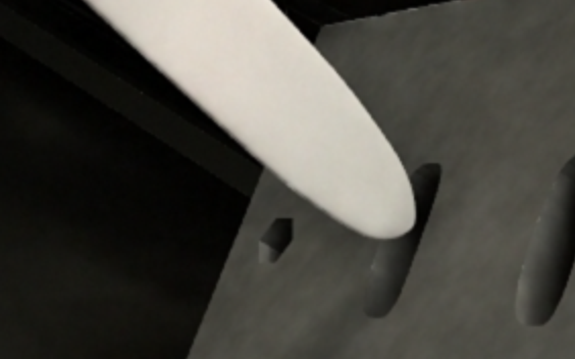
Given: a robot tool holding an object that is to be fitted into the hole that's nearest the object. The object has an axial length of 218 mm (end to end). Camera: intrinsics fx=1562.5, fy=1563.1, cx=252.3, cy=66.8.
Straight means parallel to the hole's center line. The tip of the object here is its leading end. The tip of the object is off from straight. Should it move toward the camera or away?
toward
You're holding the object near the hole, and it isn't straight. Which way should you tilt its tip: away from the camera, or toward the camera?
toward
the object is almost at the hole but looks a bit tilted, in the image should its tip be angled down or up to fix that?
its tip should be angled up.
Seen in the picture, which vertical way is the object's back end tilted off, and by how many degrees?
Up, 9°
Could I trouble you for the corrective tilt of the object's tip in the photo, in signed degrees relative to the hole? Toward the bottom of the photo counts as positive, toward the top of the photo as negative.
-9°
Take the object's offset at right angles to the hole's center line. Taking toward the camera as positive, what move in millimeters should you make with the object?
-4 mm
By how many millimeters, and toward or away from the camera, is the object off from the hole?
4 mm toward the camera.
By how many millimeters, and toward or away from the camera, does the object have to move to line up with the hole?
4 mm away from the camera.
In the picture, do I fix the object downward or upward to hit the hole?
Fix it downward in the picture.
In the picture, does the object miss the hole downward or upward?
It misses upward in the picture.
